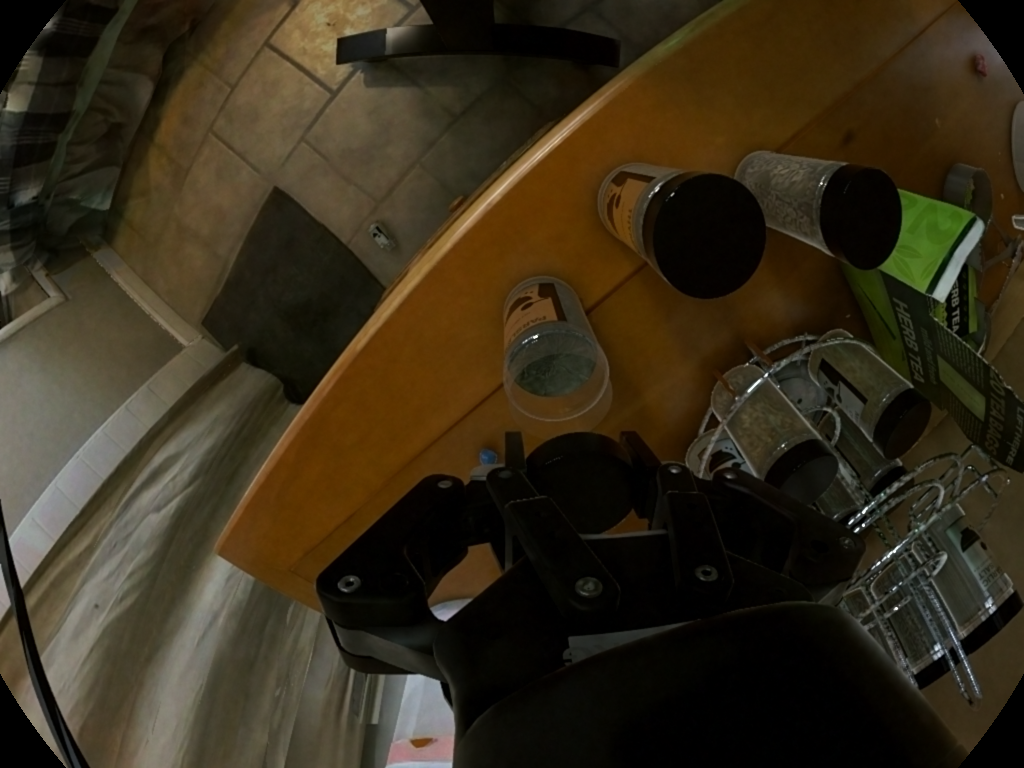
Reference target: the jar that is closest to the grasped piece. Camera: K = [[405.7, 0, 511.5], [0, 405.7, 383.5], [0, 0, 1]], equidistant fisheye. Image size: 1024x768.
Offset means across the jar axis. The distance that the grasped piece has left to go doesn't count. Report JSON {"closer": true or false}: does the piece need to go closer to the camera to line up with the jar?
{"closer": true}
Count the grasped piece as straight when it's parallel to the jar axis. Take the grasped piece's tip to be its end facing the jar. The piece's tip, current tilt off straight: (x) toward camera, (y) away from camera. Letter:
y
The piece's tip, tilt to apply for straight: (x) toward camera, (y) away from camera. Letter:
x
